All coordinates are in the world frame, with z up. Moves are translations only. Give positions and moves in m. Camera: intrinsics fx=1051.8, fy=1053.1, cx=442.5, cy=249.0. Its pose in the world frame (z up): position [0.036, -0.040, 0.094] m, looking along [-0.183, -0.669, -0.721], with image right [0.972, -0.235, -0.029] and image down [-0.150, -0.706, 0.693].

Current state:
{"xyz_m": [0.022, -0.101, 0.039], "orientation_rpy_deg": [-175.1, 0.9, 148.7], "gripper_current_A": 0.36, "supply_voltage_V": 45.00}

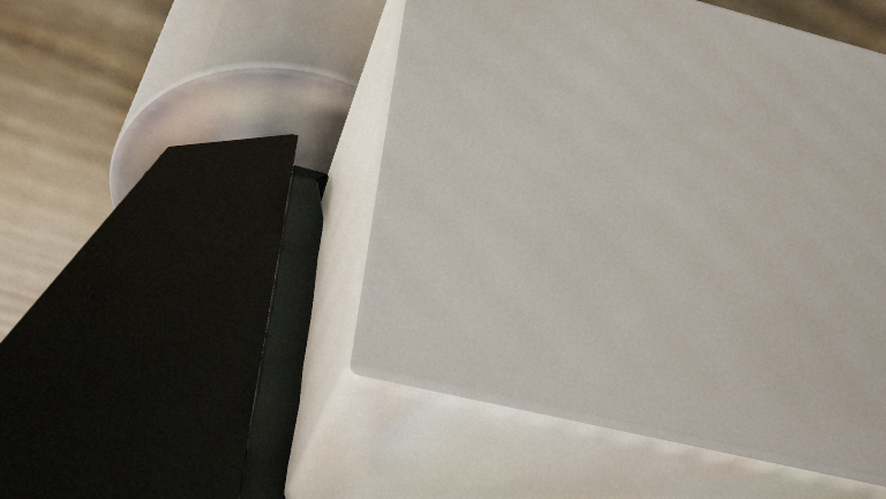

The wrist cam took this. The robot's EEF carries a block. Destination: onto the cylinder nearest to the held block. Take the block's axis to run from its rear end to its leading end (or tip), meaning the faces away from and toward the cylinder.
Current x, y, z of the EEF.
[0.022, -0.101, 0.039]
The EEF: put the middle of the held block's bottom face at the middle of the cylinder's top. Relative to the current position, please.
[-0.016, 0.005, -0.005]
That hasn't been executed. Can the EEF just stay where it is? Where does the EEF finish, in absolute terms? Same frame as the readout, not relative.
[0.022, -0.101, 0.039]
